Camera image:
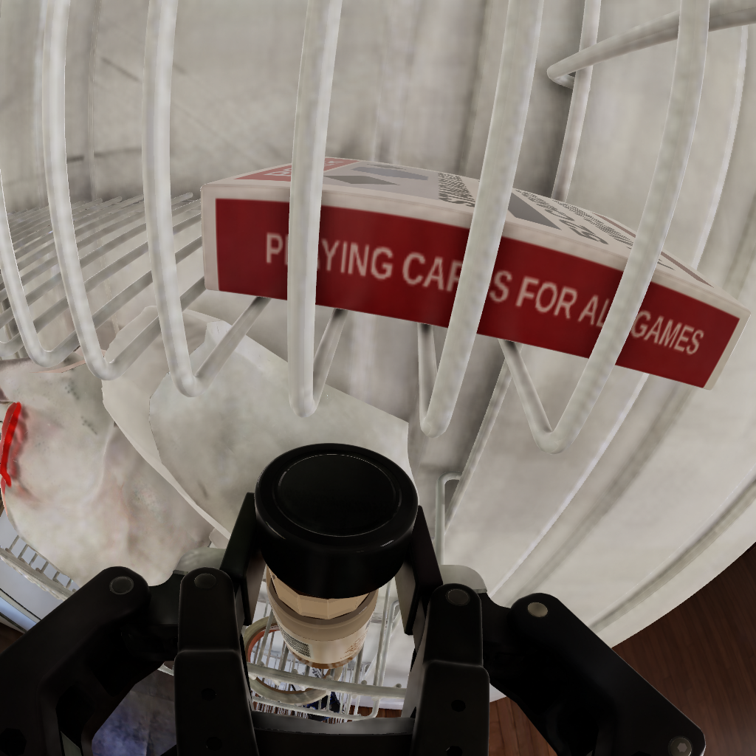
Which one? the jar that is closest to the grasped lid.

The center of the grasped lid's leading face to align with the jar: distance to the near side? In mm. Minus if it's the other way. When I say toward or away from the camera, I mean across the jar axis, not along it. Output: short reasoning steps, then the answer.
Bottom at (333, 537), jar at (322, 551)
Gap along the axis ≈ 15.9 mm
Pushed straight on, it lands at (332, 561)
Its miss has a component of 9.4 px to the near side
Scale that way ≈ 2.57 px/mm
Offset = 9.4 / 2.57 = 3.7 mm
=> -3.7

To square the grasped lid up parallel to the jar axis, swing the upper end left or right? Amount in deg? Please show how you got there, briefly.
Bottom at (333, 537)
20 mm back along its center line: (337, 488)
If it were straight, that would be at (335, 498)
The difference has a component of 1.4 px right
At about 3.82 px/mm, that's 1.4 / 3.82 = 0.4 mm
Its upper end leans asin(0.4 / 20) = 1° that way, so its bottom points left
=> 1 deg left

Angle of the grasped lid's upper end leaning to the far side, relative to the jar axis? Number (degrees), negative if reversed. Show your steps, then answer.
If it were straight, the grasped lid would be seen about 31° from end-on
It's seen about 41° from end-on
Its upper end leans 41 - 31 = 10° to the far side, so its bottom points to the near side
=> 10

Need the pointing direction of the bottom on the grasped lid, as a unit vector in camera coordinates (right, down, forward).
[-0.12, 0.90, 0.41]

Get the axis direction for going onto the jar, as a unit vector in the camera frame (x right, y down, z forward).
[-0.12, 0.81, 0.57]

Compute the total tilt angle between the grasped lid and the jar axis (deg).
10
